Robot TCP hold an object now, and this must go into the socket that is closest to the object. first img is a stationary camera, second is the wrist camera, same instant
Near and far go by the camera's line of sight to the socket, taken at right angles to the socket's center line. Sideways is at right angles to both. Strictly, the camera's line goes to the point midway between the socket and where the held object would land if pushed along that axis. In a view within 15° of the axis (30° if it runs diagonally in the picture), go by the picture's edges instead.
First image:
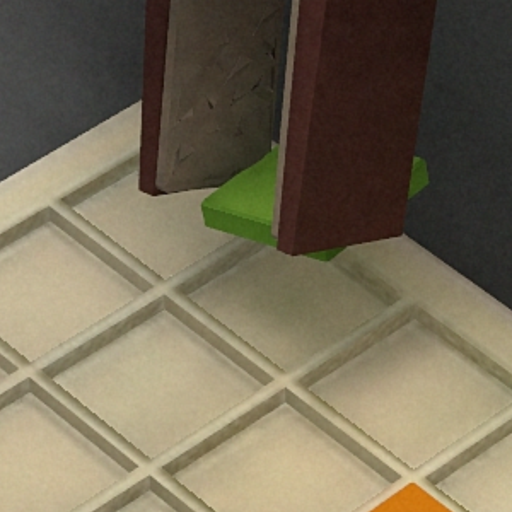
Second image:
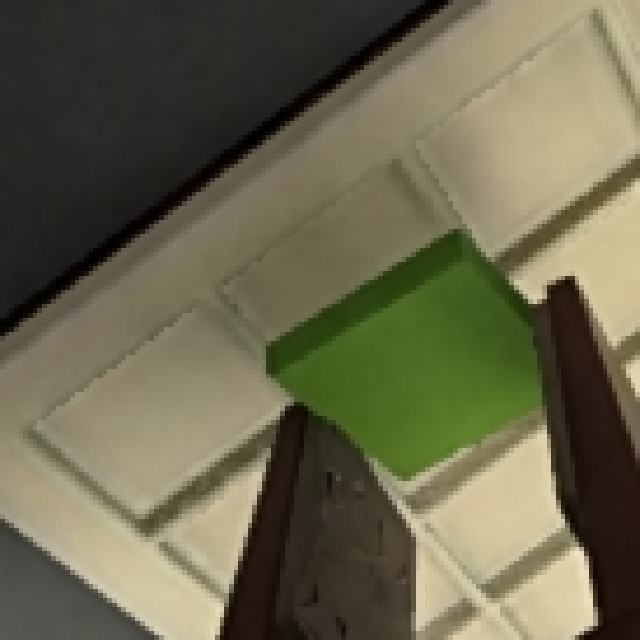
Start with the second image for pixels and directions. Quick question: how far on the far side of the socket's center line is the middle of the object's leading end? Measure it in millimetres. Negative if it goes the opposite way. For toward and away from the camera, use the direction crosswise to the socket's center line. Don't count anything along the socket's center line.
-3.5
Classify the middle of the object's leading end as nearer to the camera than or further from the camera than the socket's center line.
Nearer
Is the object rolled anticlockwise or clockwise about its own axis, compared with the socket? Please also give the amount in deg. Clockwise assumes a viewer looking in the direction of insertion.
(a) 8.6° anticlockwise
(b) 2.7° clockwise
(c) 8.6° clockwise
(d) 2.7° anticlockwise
a
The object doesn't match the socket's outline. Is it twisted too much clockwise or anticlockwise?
anticlockwise
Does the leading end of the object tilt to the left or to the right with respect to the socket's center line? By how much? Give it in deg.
Right, 15.9°
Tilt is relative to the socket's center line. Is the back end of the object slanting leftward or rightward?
It slants leftward.
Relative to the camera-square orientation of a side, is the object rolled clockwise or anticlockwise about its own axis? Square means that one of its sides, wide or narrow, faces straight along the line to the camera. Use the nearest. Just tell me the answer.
Anticlockwise
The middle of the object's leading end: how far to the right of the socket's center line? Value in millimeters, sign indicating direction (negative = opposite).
2.5
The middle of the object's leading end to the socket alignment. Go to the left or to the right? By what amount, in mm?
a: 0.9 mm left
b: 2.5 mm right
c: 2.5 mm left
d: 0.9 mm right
c
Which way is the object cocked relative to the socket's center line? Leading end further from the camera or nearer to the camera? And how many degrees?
0.0°
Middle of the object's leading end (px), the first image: x=317, y=204
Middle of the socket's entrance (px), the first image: x=290, y=291
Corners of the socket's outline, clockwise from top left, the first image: x=174, y=287, x=295, y=212, x=405, y=296, x=284, y=374
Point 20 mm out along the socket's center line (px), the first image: x=290, y=201
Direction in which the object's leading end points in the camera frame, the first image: [0.17, 0.84, 0.52]
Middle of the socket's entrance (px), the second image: x=358, y=289
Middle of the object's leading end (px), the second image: x=425, y=351
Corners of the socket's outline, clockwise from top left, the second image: x=214, y=287, x=399, y=155, x=487, y=291, x=321, y=409
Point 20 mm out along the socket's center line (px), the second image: x=421, y=385
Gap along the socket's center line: 19.3 mm
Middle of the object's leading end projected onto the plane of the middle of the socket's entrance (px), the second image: x=363, y=260
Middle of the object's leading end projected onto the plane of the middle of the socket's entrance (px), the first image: x=316, y=290
